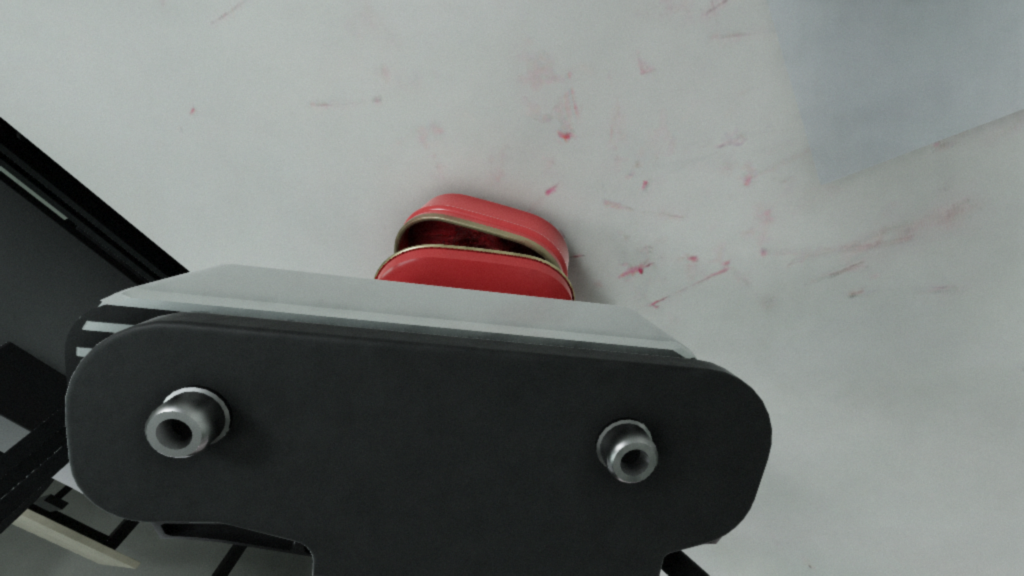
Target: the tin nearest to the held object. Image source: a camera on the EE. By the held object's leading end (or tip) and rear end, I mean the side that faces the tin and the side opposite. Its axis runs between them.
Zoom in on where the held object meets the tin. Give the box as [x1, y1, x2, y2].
[250, 90, 640, 480]
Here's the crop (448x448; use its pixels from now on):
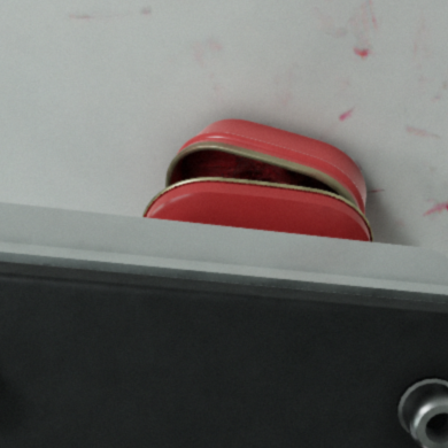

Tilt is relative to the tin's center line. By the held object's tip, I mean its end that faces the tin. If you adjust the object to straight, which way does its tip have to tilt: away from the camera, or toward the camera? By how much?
Toward the camera, 7 degrees

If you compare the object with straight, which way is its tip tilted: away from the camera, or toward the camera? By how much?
Away from the camera, 7 degrees

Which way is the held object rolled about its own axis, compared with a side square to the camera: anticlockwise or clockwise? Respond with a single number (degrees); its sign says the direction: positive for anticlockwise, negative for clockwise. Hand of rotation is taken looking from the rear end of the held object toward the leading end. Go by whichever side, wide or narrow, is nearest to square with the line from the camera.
-2

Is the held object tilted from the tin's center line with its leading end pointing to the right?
no

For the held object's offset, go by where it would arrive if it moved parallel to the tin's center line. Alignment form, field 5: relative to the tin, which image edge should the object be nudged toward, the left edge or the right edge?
Left edge

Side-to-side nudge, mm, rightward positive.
-6 mm
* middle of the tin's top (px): (251,278)
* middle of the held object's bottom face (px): (249,313)
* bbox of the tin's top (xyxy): [164, 147, 359, 369]
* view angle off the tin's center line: 50°
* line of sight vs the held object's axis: 49°
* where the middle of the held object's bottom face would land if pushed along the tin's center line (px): (263,282)
